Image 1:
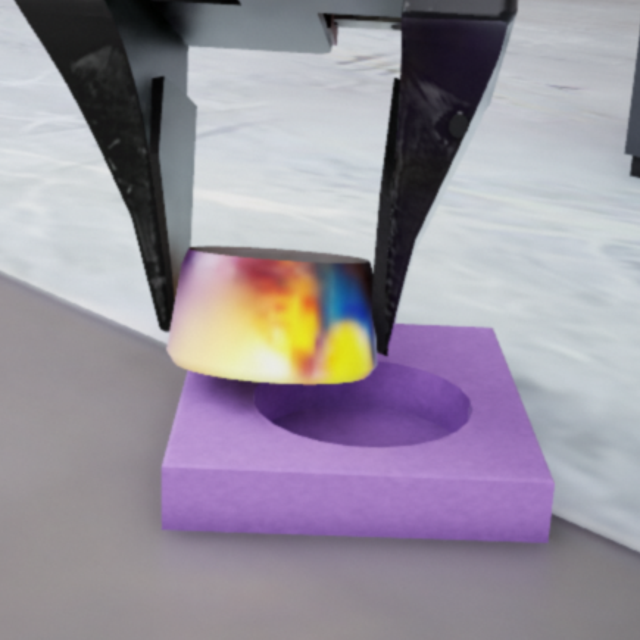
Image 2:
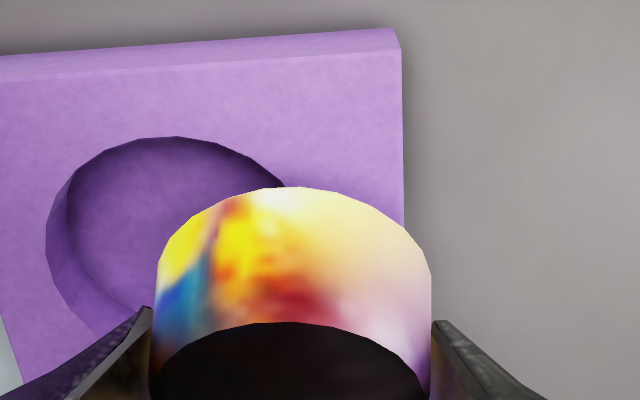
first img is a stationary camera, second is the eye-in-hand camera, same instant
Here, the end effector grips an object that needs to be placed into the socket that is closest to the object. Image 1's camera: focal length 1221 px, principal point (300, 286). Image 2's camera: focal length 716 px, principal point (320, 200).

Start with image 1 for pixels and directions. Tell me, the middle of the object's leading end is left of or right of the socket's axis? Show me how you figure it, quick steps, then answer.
Leading end at (271, 366), socket at (362, 399)
Gap along the axis ≈ 7.4 mm
Pushed straight in, it lands at (270, 392)
Its miss has a component of 92.1 px left
Scale that way ≈ 3.75 px/mm
Offset = 92.1 / 3.75 = 24.6 mm
=> left
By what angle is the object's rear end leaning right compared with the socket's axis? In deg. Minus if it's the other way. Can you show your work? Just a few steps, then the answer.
Leading end at (271, 366)
30 mm back along its center line: (279, 254)
If it were straight, that would be at (275, 258)
The difference has a component of 3.0 px right
At about 3.83 px/mm, that's 3.0 / 3.83 = 0.8 mm
Its rear end leans asin(0.8 / 30) = 2° that way, so its leading end points left
=> 2
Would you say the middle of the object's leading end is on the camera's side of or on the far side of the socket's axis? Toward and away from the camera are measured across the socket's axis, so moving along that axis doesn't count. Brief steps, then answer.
Image 1: leading end at (271, 366), socket at (362, 399)
Image 2: leading end at (294, 282), socket at (181, 260)
Let g be the gap along the axis, d the offset away from image 1's camera, and s the offset to the right in image 1
s ≈ -24.6 mm
In image 1 it looks 7.2 mm out along the axis: 0.92 g + 0.39 d + 0.02 s = 7.2
In image 2 it looks -2.0 mm out along the axis: 0.56 g + 0.77 d + 0.31 s = -2.0
Solving: g = 7.6 mm, d = 1.8 mm
=> far side
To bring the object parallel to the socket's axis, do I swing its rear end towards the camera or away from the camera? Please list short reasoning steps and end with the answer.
If it were straight, the object would be seen about 68° from end-on
It's seen about 81° from end-on
Its rear end leans 81 - 68 = 13° away from the camera, so its leading end points towards the camera
=> towards
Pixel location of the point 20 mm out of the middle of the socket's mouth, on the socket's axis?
(366, 329)
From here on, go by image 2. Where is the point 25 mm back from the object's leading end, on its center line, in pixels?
(289, 384)
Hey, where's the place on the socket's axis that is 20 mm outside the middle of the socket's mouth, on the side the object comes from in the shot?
(164, 317)
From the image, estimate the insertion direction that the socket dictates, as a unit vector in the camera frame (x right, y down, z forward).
[-0.01, -0.47, 0.88]
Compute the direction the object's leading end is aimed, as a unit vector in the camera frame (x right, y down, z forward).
[0.01, -0.66, 0.75]
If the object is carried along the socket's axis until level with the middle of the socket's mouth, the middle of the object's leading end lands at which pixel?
(295, 263)
